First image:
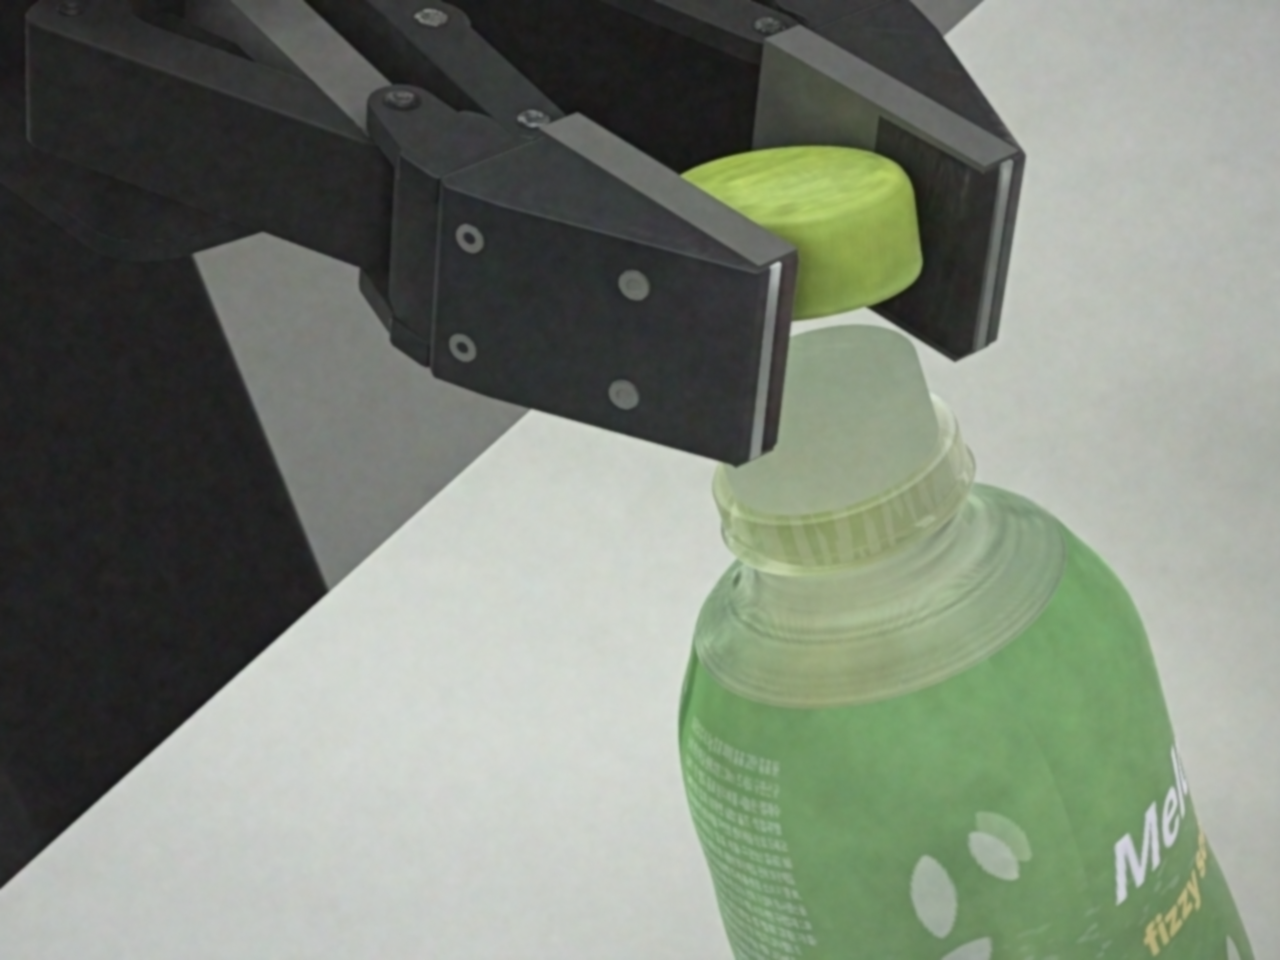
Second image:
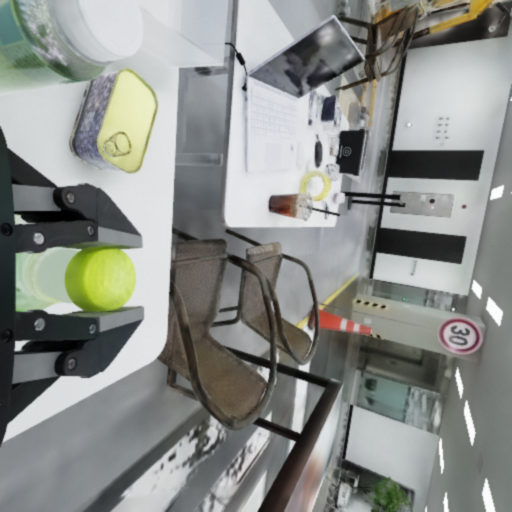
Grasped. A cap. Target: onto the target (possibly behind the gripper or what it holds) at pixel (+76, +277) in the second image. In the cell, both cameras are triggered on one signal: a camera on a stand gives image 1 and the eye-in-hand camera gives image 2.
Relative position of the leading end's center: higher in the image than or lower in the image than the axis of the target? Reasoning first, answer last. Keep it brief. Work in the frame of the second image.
Leading end at [95, 279], target at [76, 277]
Gap along the axis ≈ 13.7 mm
Pushed straight on, it lands at [77, 274]
Its miss has a component of 3.4 px toward the top of the picture
Scale that way ≈ 2.08 px/mm
Offset = 3.4 / 2.08 = 1.6 mm
Answer: higher
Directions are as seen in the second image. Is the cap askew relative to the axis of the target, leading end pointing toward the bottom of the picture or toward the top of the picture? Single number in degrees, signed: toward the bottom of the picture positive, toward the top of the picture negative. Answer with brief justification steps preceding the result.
Leading end at [95, 279]
10 mm back along its center line: [110, 278]
If it were straight, that would be at [110, 283]
The difference has a component of 5.0 px toward the top of the picture
At about 2.22 px/mm, that's 5.0 / 2.22 = 2.3 mm
Its tail end leans asin(2.3 / 10) = 13° that way, so its leading end points toward the bottom of the picture
Answer: 13
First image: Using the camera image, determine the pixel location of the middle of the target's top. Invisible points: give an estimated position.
[811, 383]
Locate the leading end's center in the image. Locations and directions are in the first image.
[790, 277]
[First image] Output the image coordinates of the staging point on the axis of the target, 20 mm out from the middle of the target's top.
[764, 238]
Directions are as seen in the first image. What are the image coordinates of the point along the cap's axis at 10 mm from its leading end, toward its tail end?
[781, 196]
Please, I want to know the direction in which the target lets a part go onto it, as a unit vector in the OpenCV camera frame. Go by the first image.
[0.29, 0.82, 0.49]
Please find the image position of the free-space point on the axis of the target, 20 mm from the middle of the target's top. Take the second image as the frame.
[103, 285]
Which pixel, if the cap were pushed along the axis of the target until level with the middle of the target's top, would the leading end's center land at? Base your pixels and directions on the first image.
[821, 376]
